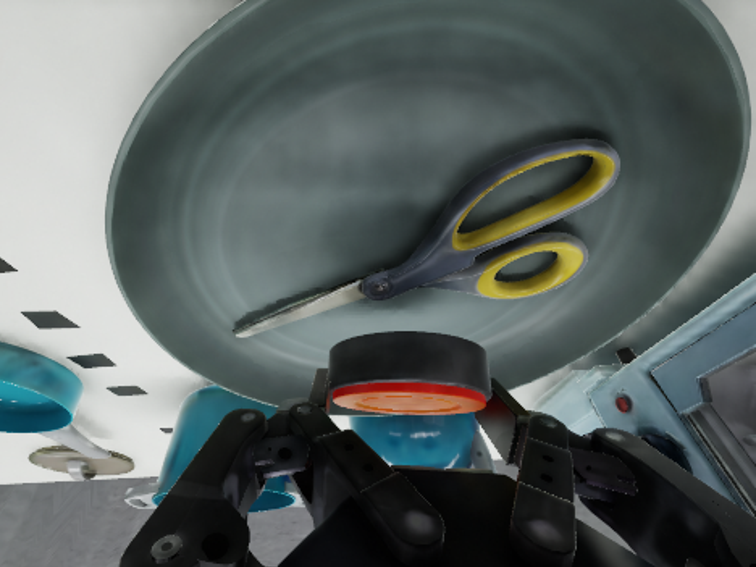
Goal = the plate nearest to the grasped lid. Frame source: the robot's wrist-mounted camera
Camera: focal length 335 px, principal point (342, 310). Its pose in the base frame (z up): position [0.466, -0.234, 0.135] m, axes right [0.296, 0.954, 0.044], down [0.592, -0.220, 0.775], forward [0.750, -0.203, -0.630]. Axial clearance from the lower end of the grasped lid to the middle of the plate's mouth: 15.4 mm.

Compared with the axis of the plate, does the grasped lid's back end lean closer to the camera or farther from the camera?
farther

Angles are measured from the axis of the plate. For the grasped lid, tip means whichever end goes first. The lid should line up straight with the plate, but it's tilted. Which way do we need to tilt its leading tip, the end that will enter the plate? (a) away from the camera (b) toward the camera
a

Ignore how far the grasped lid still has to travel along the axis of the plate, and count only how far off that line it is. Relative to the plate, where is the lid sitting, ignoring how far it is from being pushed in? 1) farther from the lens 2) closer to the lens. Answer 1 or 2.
1

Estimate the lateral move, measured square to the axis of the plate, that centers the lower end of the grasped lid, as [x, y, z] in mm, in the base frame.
[-10.3, 3.3, 0.0]

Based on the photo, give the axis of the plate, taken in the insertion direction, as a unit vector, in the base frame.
[0.00, 0.00, -1.00]

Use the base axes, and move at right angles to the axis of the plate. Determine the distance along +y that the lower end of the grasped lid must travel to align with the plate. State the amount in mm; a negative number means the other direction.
3

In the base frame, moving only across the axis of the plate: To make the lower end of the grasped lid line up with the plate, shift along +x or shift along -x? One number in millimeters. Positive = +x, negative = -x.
-10

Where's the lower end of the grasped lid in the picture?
(405, 356)

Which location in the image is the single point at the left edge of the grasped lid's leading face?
(331, 356)

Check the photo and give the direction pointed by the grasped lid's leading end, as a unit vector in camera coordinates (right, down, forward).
[0.06, -0.92, 0.39]

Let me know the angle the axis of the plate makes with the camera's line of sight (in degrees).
53

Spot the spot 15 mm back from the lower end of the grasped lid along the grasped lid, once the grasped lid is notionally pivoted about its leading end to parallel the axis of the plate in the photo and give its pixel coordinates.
(410, 384)

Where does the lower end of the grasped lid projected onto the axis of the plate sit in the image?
(409, 343)

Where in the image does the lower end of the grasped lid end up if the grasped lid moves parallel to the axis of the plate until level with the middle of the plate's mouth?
(400, 330)

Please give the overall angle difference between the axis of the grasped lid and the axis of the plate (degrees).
17

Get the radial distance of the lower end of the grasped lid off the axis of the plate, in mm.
11
